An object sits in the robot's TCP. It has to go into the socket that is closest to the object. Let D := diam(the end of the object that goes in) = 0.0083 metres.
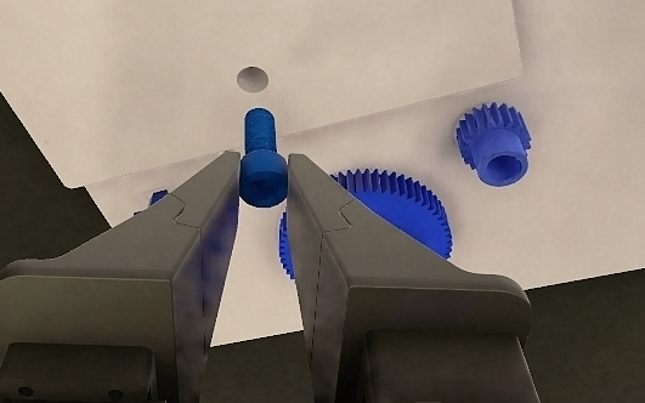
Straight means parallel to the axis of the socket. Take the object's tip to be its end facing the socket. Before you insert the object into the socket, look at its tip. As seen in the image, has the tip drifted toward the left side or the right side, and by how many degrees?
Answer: The left side, 4 degrees
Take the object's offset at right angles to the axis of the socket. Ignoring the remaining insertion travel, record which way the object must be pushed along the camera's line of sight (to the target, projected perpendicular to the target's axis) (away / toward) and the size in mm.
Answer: Away, 1.8 mm
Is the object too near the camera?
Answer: Yes
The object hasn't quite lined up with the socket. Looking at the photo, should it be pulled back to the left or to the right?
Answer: It should be pulled back to the left.
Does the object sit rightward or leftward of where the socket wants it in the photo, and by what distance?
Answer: Rightward, 2.8 mm
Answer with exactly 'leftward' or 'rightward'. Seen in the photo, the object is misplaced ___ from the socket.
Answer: rightward
